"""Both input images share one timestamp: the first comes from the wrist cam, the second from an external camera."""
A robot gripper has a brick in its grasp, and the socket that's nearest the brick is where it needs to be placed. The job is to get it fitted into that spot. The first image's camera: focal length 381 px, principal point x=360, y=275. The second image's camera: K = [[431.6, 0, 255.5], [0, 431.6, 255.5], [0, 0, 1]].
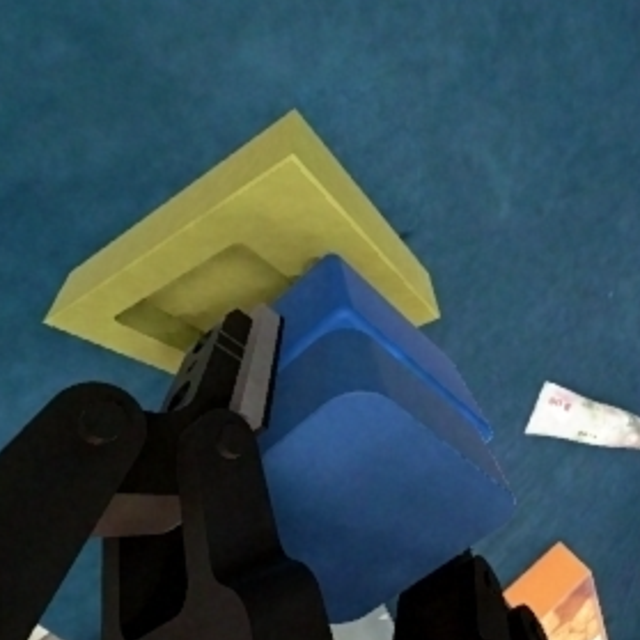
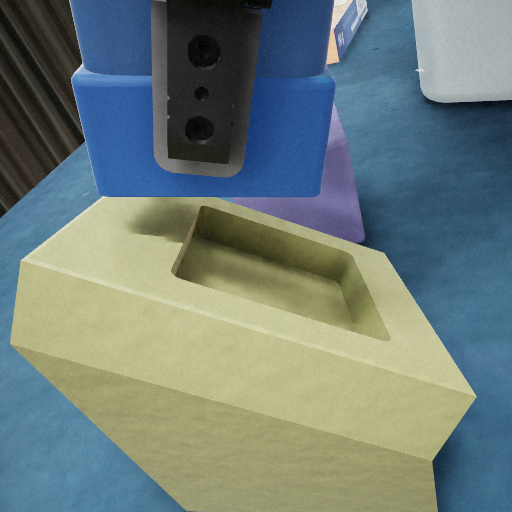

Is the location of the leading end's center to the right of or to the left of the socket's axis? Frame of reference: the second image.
Left

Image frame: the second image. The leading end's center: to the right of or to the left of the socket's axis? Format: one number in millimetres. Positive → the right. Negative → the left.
-34.2

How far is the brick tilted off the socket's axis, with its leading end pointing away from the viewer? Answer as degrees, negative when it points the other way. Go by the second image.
18

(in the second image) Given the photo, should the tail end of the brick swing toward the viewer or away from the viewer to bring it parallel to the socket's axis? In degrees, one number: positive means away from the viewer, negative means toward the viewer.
18

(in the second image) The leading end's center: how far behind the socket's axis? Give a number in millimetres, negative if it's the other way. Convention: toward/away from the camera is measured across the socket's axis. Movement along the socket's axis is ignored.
9.8

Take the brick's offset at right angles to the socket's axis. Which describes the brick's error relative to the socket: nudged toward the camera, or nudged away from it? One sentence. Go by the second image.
It's nudged away from the camera.

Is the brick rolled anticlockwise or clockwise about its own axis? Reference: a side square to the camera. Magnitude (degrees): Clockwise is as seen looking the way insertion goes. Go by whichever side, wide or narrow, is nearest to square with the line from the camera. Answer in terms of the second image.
3 degrees clockwise

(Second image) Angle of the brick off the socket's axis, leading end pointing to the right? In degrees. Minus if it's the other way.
15

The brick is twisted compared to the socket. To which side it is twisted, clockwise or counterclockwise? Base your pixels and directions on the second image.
Counterclockwise

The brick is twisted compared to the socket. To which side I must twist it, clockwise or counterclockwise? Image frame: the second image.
Clockwise
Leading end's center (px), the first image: x=329, y=372
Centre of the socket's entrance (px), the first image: x=241, y=324
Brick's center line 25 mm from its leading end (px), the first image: x=337, y=430
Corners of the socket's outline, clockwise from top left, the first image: x=109, y=319, x=239, y=239, x=356, y=329, x=242, y=378
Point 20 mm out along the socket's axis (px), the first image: x=234, y=371
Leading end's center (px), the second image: x=213, y=146
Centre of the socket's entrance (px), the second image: x=280, y=261
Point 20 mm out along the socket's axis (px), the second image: x=301, y=209
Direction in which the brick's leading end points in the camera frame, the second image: [-0.03, 0.76, 0.65]
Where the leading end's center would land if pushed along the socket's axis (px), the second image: x=192, y=220
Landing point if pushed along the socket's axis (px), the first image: x=327, y=306
